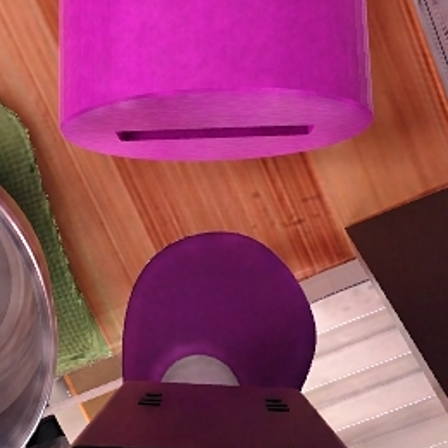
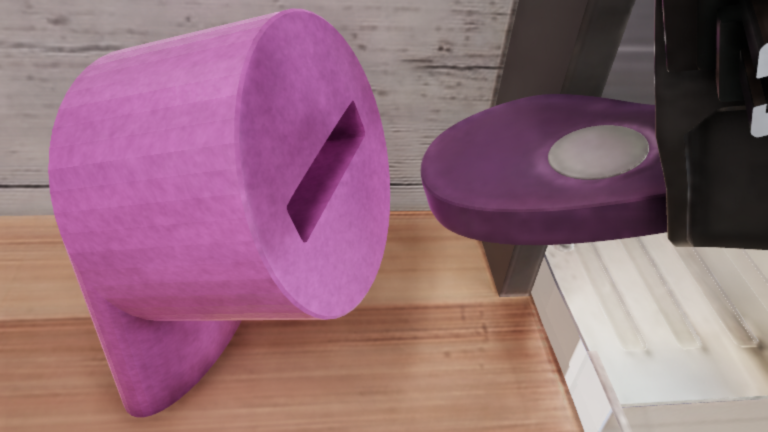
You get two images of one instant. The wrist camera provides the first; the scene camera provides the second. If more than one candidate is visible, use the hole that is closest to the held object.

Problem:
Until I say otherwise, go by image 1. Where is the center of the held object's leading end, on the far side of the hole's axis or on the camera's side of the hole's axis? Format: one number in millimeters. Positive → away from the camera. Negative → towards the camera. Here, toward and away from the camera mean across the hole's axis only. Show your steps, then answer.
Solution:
Image 1: leading end at (217, 231), hole at (214, 133)
Image 2: leading end at (427, 170), hole at (330, 165)
Let g be the gap along the axis, d the offset away from image 1's camera, and s the offset to the right in image 1
s ≈ 0.1 mm
In image 1 it looks 22.6 mm out along the axis: 0.98 g + 0.22 d = 22.6
In image 2 it looks 3.8 mm across the axis (down is positive): 0.85 d - 0.53 s = 3.8
Solving: g = 22.0 mm, d = 4.5 mm
Answer: 4.5
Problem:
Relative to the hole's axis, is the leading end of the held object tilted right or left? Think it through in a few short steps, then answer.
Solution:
Leading end at (217, 231)
30 mm back along its center line: (218, 366)
If it were straight, that would be at (222, 366)
The difference has a component of 4.0 px left
At about 4.49 px/mm, that's 4.0 / 4.49 = 0.9 mm
Its tail end leans asin(0.9 / 30) = 2° that way, so its leading end points right
Answer: Right
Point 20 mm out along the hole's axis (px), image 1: (217, 220)
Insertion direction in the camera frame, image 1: [-0.02, -0.99, 0.15]
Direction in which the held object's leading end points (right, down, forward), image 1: [0.01, -0.99, 0.14]
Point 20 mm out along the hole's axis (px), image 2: (412, 155)
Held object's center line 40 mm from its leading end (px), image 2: (621, 154)
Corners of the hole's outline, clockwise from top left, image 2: (352, 98), (366, 133), (304, 245), (284, 206)
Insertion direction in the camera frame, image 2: [-0.91, 0.07, 0.40]
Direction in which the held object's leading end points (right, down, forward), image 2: [-0.91, 0.05, 0.42]
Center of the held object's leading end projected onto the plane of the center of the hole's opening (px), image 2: (337, 180)
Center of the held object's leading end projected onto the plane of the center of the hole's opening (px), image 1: (214, 137)
